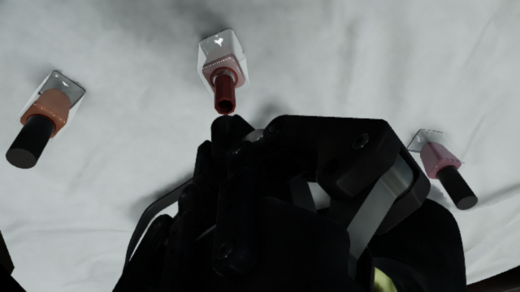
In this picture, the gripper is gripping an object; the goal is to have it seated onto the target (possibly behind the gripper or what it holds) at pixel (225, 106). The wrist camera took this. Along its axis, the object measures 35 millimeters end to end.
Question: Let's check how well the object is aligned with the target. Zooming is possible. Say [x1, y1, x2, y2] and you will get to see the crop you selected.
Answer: [170, 50, 270, 150]
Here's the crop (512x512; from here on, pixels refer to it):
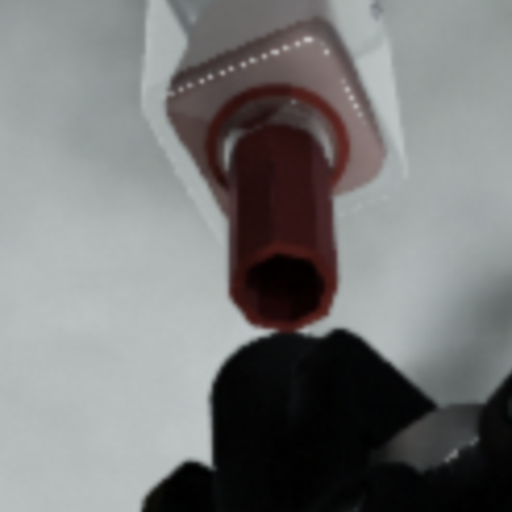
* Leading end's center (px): (287, 399)
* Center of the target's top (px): (284, 288)
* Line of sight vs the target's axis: 34°
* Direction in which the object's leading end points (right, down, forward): [-0.14, -0.52, 0.84]
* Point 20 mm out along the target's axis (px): (288, 393)

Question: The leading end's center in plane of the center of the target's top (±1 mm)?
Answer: No
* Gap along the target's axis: 17.6 mm
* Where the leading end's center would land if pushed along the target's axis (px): (283, 308)
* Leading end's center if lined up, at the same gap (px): (288, 379)

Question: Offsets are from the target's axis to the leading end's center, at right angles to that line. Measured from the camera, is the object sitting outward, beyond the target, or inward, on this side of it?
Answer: Outward

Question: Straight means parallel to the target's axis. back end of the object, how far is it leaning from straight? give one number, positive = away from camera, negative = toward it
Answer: -8°

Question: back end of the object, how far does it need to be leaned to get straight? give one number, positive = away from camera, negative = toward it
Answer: +8°
